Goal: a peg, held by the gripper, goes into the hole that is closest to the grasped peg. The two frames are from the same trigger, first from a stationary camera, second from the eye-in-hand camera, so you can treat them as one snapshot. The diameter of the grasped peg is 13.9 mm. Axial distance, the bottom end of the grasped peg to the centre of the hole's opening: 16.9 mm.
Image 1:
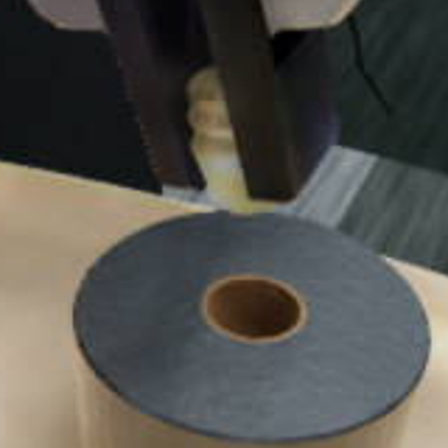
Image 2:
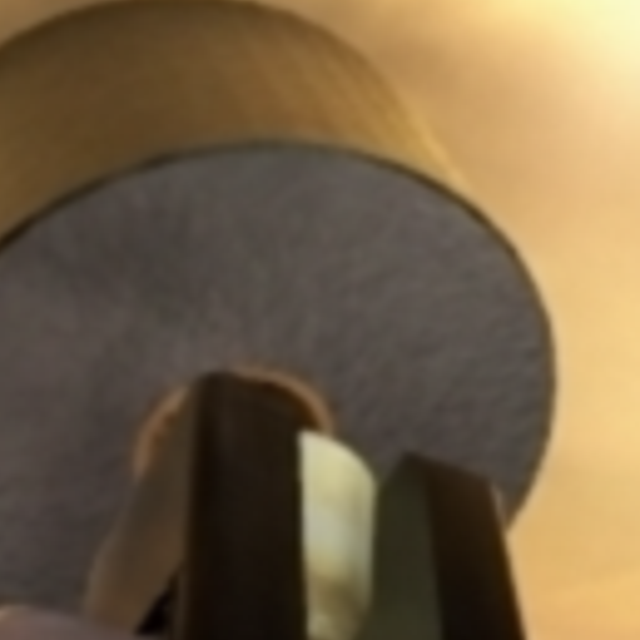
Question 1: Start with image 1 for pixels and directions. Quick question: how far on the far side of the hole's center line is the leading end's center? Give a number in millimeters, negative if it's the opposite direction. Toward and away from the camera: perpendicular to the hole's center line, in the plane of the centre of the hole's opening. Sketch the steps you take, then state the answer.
Image 1: leading end at (255, 185), hole at (253, 307)
Image 2: leading end at (284, 487), hole at (235, 454)
Let g be the gap along the axis, d the offset away from image 1's camera, and s the offset to the right in image 1
s ≈ -1.4 mm
In image 1 it looks 18.8 mm out along the axis: 0.78 g + 0.63 d = 18.8
In image 2 it looks 3.5 mm out along the axis: 0.62 g - 0.72 d + 0.31 s = 3.5
Solving: g = 16.8 mm, d = 9.0 mm
Answer: 9.0
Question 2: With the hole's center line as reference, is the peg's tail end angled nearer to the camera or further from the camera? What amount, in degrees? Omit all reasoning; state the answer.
nearer, 13 deg
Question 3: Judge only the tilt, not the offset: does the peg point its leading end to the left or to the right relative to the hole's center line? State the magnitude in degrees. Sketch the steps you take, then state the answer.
Leading end at (255, 185)
20 mm back along its center line: (217, 85)
If it were straight, that would be at (263, 67)
The difference has a component of 44.4 px to the left
At about 7.25 px/mm, that's 44.4 / 7.25 = 6.1 mm
Its tail end leans asin(6.1 / 20) = 18° that way, so its leading end points to the right
Answer: right, 18 deg
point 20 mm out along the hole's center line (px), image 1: (263, 200)
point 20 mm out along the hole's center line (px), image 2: (301, 609)
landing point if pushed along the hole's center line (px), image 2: (228, 361)
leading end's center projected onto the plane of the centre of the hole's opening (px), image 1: (248, 271)
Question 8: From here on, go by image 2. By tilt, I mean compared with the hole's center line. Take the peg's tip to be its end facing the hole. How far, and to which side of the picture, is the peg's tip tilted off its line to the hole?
22° to the right
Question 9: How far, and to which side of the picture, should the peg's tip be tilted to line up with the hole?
22° to the left
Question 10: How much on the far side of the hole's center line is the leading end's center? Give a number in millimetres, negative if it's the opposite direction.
-8.9
